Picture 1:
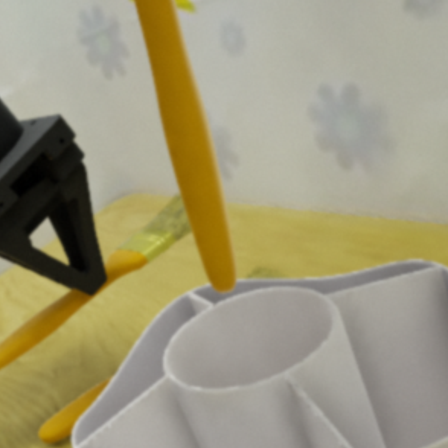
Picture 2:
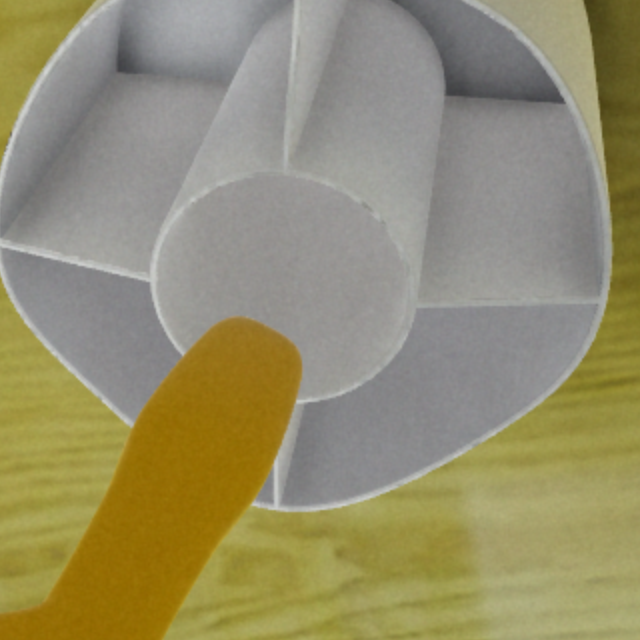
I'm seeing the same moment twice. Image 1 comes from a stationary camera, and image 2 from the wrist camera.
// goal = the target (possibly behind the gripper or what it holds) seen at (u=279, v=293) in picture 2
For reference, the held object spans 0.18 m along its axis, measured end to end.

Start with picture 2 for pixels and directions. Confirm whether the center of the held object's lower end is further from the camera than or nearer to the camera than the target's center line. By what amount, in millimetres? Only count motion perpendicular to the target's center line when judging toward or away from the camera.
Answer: 0.1 mm nearer

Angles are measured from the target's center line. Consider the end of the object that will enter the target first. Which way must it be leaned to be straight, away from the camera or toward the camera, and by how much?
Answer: Toward the camera, 7°

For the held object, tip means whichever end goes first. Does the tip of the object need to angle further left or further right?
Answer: Further left

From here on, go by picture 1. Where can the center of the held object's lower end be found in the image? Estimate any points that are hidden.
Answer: (226,288)

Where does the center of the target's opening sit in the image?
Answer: (245,335)

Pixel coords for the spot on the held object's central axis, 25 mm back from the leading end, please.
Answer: (206,206)

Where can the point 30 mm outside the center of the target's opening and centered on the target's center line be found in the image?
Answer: (210,248)

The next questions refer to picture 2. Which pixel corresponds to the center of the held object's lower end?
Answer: (265,336)

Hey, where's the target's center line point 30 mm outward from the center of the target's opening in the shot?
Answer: (254,377)

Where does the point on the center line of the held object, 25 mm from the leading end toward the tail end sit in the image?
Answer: (233,393)

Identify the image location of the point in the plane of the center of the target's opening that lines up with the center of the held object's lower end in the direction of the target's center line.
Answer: (278,293)

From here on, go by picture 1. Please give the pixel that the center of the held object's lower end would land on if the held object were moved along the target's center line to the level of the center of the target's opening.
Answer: (245,334)
